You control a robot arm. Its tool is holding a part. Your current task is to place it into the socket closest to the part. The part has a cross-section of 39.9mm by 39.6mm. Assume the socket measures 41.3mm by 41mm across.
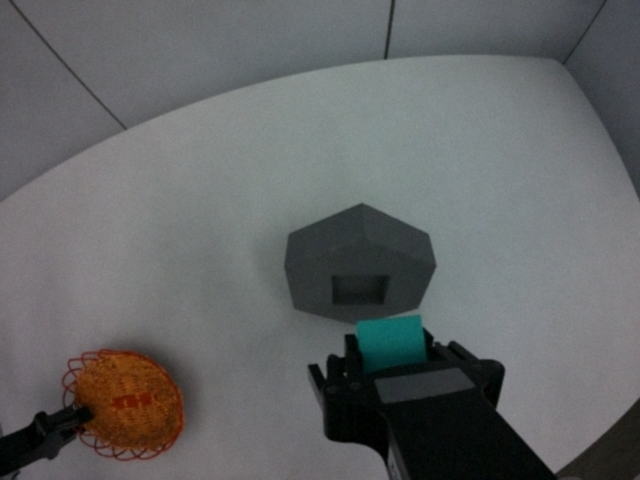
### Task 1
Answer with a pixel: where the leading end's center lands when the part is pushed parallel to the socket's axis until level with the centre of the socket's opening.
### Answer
(382, 286)

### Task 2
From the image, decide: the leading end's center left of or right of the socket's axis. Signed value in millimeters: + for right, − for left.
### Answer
17.1

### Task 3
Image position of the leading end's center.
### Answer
(385, 324)

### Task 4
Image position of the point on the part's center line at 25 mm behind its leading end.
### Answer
(389, 361)

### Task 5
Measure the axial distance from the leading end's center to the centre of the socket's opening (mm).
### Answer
30.9 mm

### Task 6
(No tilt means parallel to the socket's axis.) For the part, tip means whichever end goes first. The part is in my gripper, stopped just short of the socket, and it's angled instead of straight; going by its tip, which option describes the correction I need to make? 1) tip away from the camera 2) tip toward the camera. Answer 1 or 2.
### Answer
1

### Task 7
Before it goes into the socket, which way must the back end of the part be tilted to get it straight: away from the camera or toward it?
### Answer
The back end must be tilted 13° toward the camera.

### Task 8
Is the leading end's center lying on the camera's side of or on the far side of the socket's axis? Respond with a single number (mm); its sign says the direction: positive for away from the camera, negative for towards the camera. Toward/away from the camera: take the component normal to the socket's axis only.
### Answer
-4.6

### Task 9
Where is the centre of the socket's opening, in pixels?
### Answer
(359, 291)

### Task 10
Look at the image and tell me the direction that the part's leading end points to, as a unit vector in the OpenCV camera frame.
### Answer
[-0.04, -0.88, 0.48]

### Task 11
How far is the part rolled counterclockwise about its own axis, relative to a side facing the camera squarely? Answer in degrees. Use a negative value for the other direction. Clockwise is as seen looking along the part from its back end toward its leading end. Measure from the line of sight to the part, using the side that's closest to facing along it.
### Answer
-8

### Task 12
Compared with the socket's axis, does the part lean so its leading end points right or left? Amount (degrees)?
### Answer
Left, 2°

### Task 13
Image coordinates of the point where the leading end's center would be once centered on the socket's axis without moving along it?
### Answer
(360, 329)

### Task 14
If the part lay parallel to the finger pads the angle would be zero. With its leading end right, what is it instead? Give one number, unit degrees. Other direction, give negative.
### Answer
0

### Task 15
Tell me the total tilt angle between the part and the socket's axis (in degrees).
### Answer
14°
